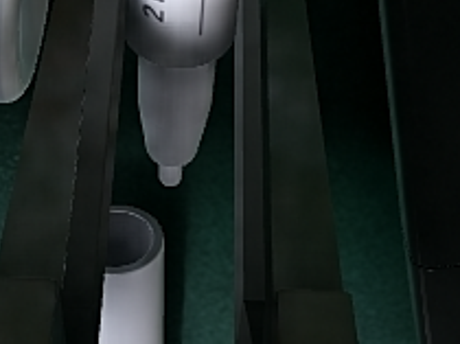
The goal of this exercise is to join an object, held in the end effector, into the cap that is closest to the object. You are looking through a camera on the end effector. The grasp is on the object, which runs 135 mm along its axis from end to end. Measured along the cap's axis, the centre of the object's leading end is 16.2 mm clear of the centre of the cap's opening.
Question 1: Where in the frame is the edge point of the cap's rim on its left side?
[80, 239]

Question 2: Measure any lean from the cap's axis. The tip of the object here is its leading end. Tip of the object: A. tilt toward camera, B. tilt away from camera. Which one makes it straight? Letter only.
A

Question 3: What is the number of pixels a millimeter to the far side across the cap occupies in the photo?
4.8

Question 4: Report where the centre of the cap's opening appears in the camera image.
[116, 238]

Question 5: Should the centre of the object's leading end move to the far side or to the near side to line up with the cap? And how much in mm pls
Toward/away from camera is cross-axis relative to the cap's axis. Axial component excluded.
Far side, 5.9 mm

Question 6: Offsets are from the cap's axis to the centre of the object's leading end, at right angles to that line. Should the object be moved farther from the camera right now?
Yes

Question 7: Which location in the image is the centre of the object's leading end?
[169, 181]

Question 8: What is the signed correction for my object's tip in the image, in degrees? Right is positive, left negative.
2.0°

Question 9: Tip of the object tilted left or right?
Left

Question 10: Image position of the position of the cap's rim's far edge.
[116, 212]

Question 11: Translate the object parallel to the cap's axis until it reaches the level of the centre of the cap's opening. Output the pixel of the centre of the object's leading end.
[170, 265]

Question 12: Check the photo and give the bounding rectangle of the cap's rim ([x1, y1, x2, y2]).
[80, 212, 152, 265]

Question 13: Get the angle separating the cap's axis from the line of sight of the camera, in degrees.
45.4°

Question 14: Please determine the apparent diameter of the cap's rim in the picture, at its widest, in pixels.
72 px

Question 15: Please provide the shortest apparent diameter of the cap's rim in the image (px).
54 px

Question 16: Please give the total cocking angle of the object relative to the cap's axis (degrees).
12.1°
